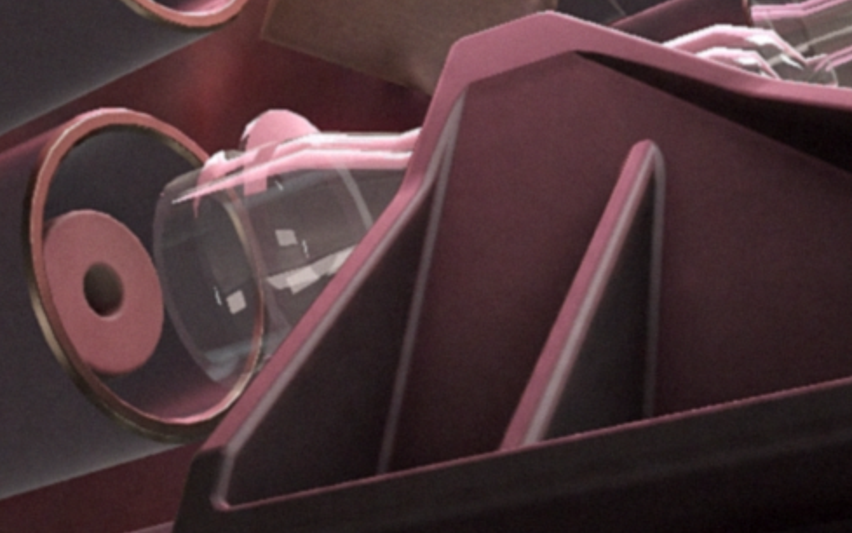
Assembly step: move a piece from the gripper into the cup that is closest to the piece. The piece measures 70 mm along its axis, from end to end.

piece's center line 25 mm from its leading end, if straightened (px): (395,217)
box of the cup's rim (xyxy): [46, 127, 260, 419]
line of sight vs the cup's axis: 49 degrees
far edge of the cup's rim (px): (247,238)
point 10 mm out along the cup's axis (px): (225,244)
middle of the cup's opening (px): (159,269)
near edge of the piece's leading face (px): (163,303)
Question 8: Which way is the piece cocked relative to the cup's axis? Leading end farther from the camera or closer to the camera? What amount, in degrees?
10 degrees closer
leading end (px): (218,282)
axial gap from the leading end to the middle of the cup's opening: 5.5 mm
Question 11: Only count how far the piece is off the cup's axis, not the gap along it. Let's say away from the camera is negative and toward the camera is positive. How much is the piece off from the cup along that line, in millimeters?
-2.1 mm
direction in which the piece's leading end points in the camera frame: [-0.87, 0.33, 0.38]
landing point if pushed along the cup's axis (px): (182,295)
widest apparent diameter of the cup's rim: 301 px
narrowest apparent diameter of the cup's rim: 198 px
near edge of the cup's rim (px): (57,306)
